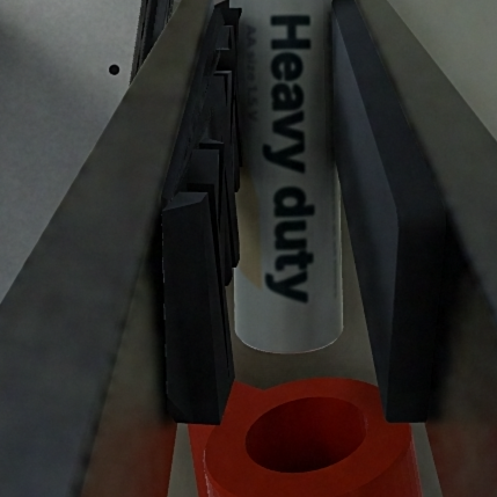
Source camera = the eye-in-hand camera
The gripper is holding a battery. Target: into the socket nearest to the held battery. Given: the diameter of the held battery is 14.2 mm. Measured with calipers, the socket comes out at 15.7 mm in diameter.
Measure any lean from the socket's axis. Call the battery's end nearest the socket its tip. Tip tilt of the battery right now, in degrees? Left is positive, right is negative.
+8°
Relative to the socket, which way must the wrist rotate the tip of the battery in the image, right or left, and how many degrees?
Right, 8 degrees
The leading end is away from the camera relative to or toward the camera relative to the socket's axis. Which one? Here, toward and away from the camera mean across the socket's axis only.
away
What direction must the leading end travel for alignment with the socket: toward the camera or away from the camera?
toward
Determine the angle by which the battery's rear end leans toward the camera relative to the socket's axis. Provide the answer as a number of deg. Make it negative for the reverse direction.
-1
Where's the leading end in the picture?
(289, 333)
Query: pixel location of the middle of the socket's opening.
(306, 431)
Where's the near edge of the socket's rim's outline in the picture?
(312, 470)
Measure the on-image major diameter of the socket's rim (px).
125 px
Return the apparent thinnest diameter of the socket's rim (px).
73 px
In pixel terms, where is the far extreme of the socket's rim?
(300, 398)
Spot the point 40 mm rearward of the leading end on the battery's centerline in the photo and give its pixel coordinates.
(282, 30)
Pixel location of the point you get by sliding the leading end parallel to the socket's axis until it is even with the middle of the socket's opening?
(302, 419)
